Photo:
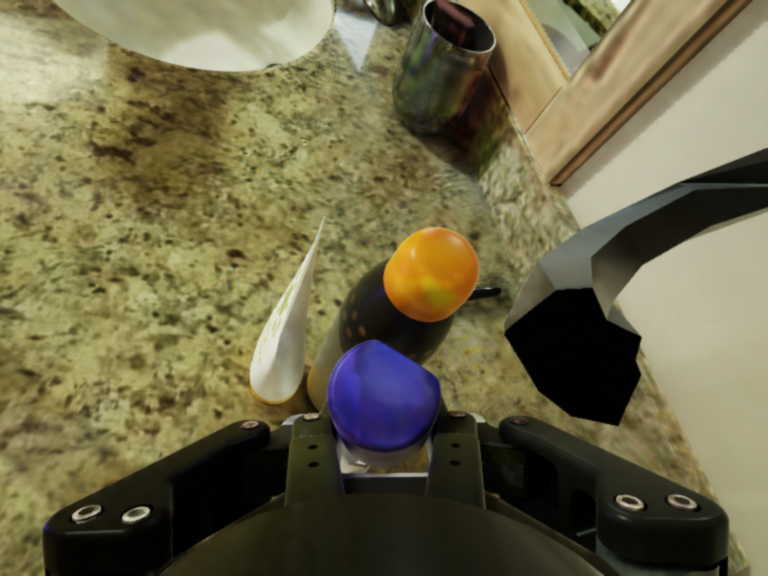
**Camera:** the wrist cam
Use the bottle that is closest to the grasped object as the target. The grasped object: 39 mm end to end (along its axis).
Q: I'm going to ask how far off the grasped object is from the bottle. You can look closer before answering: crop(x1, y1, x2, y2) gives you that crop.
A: crop(300, 300, 490, 490)
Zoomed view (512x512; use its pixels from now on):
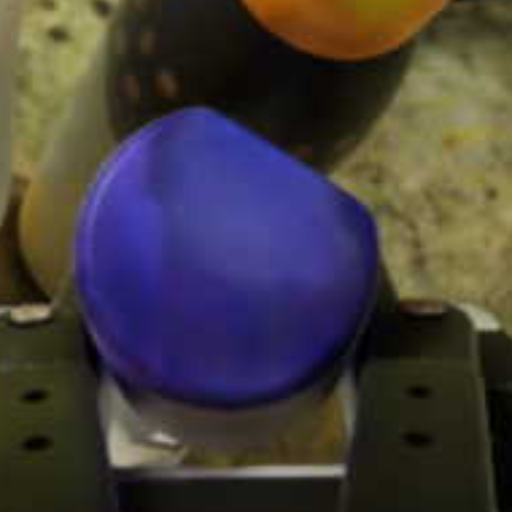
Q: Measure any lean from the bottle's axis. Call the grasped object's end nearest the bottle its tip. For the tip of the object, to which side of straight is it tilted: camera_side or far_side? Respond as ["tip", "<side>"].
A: ["tip", "far_side"]
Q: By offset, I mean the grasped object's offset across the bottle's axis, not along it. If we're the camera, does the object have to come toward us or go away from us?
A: toward us
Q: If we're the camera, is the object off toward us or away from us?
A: away from us
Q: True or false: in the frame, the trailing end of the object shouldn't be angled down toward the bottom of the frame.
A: False
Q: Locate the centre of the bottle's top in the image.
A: x=162, y=374
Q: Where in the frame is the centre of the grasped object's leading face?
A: x=227, y=314
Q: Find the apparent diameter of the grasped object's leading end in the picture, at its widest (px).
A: 260 px
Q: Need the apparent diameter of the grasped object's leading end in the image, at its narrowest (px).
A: 253 px
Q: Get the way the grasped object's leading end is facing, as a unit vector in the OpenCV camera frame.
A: [0.00, 0.48, 0.88]
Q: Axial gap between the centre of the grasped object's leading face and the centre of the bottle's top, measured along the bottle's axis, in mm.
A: 34 mm
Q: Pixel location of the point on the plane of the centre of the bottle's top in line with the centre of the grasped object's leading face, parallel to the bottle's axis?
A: x=161, y=351
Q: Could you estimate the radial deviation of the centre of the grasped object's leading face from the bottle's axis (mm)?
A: 4 mm
